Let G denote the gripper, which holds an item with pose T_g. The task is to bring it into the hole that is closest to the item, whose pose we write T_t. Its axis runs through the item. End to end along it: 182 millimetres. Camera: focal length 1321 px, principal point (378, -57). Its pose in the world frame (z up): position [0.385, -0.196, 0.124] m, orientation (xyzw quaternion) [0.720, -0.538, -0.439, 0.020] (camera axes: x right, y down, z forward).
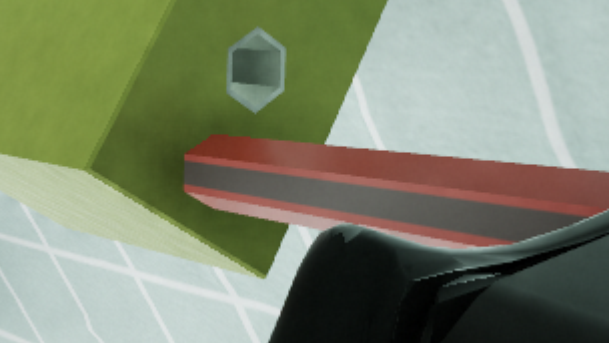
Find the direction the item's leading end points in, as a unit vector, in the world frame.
[-0.63, 0.77, -0.14]
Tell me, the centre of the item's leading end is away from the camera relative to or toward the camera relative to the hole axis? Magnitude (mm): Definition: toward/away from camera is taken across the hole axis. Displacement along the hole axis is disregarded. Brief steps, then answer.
Leading end at (213, 171), hole at (256, 69)
Gap along the axis ≈ 7.0 mm
Pushed straight in, it lands at (175, 164)
Its miss has a component of 67.0 px toward the camera
Scale that way ≈ 6.82 px/mm
Offset = 67.0 / 6.82 = 9.8 mm
=> 9.8 mm toward
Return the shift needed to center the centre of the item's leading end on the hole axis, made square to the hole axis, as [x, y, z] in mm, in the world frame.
[2.2, 1.3, -15.2]
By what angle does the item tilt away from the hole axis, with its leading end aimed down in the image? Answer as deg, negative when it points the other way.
2
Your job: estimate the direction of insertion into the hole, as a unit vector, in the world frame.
[-0.50, 0.87, 0.00]
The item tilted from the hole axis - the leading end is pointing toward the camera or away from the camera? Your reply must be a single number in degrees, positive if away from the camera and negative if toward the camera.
12
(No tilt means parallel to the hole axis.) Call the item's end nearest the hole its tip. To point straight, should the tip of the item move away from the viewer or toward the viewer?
toward
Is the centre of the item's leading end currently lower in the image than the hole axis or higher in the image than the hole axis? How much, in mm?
11.9 mm lower
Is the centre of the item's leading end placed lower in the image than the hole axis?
yes
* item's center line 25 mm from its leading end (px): (331, 188)
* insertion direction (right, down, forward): [-0.70, 0.01, 0.71]
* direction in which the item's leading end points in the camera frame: [-0.54, 0.08, 0.84]
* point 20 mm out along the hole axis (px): (374, 80)
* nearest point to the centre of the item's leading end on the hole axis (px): (295, 73)
